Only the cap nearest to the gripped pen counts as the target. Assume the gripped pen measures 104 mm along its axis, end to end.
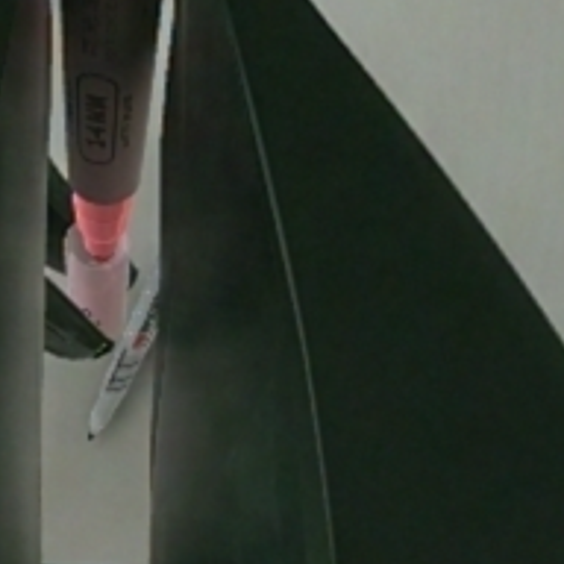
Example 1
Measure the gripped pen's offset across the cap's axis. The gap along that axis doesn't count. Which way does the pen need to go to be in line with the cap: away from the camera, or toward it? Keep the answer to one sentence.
It needs to go away from the camera.
